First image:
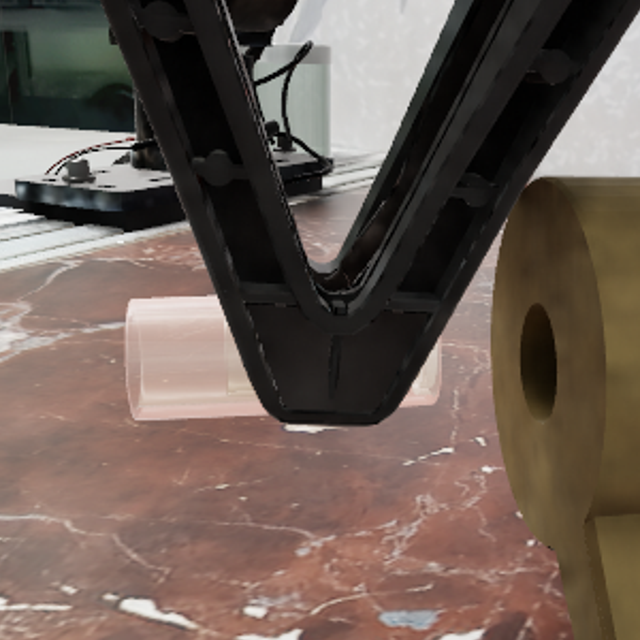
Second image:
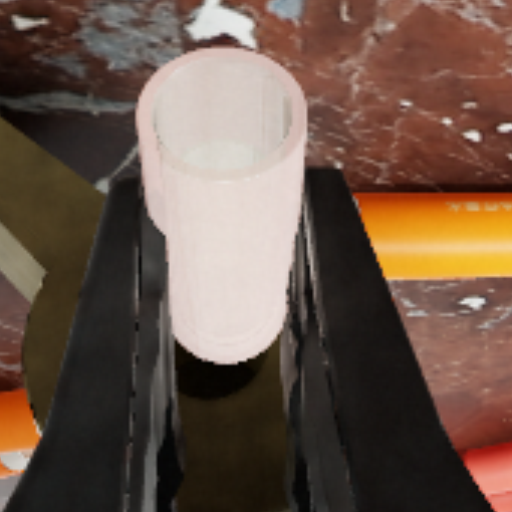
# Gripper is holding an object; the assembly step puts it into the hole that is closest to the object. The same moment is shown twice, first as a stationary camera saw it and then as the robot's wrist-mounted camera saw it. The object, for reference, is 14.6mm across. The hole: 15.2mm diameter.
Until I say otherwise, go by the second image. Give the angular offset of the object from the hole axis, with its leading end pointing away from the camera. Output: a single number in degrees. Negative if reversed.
-0.3
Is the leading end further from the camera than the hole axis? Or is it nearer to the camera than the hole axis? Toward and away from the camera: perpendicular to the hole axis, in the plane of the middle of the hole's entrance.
nearer
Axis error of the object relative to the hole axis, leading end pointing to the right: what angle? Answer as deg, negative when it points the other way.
-0.6
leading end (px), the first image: (431, 348)
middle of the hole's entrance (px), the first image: (537, 363)
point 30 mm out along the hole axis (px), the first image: (298, 372)
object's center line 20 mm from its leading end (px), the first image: (269, 354)
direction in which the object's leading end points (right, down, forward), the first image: [0.98, -0.03, 0.20]
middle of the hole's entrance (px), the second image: (207, 341)
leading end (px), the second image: (225, 305)
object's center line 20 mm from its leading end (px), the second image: (223, 211)
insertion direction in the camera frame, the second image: [0.02, 0.59, 0.81]
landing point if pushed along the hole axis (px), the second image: (227, 353)
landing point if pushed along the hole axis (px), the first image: (532, 345)
